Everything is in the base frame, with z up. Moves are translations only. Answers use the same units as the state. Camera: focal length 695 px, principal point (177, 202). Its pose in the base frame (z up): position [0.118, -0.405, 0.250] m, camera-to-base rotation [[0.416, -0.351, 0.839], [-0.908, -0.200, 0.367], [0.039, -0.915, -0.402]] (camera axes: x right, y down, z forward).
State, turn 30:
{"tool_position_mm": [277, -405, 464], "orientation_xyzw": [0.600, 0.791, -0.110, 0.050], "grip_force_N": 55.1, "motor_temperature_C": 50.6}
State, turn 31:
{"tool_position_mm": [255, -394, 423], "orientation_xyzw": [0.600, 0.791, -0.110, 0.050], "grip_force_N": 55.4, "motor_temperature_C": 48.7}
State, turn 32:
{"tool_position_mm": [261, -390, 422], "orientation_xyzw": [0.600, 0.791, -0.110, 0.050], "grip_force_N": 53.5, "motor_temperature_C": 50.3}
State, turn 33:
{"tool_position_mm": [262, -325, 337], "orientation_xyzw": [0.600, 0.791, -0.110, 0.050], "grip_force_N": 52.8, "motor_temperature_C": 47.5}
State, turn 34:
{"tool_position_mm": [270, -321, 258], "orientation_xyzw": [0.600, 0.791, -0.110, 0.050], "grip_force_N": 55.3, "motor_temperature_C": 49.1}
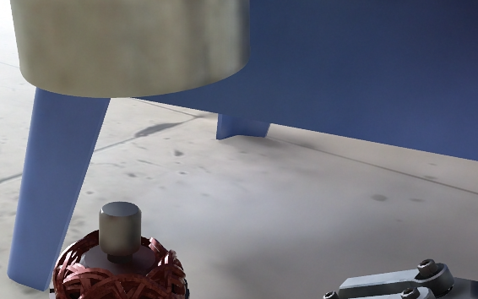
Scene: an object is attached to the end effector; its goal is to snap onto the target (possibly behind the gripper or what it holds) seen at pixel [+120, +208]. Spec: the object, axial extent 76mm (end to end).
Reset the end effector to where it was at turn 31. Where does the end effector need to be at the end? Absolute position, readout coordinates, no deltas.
[255, -394, 423]

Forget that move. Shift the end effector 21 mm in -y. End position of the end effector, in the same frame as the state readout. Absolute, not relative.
[270, -342, 258]

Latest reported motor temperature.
49.1 C

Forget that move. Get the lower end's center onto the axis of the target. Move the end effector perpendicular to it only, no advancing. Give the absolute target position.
[262, -321, 258]
